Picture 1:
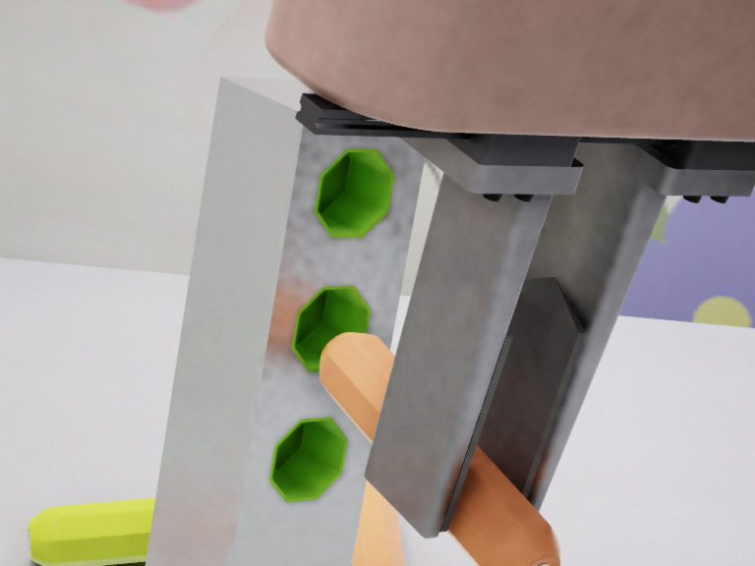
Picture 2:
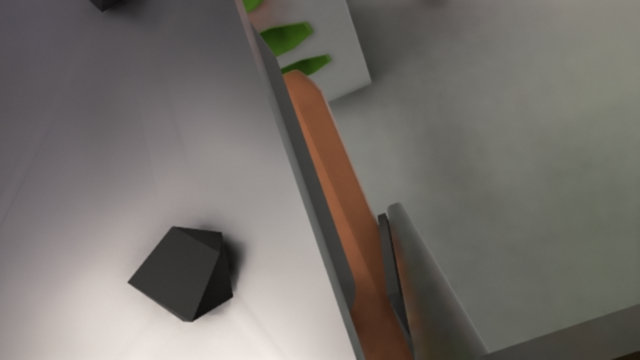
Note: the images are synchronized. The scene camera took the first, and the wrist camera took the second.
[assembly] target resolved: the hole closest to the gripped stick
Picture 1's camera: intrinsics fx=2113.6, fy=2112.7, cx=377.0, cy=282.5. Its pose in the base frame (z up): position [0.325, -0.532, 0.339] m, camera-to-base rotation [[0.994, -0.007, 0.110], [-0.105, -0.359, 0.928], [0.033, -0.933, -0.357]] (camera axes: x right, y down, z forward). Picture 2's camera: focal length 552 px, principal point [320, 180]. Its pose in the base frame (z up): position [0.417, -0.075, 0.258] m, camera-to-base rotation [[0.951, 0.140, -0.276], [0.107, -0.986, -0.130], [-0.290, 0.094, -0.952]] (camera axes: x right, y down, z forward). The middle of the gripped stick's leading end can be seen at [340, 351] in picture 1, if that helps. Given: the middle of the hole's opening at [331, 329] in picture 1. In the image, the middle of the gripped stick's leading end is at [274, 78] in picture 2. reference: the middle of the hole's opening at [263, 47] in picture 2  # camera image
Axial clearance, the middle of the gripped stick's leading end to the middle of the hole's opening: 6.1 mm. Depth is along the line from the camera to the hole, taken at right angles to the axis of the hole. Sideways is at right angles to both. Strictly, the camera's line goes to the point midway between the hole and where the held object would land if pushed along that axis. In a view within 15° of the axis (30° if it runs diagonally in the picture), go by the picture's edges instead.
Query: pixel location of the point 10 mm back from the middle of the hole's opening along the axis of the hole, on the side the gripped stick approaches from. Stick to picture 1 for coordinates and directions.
[355, 342]

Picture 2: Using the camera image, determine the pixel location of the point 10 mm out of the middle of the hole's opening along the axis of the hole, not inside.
[281, 91]

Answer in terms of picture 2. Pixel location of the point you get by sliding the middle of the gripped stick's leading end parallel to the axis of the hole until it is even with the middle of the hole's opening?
[263, 52]

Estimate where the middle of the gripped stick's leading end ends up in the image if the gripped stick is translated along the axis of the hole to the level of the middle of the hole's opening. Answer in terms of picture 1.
[326, 342]

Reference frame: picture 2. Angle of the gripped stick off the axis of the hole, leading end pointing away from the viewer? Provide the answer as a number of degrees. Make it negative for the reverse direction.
-14

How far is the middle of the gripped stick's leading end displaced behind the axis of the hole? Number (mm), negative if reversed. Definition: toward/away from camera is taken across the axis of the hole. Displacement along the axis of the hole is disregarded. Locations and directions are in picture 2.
4

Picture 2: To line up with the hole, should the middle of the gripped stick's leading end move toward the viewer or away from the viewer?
Toward
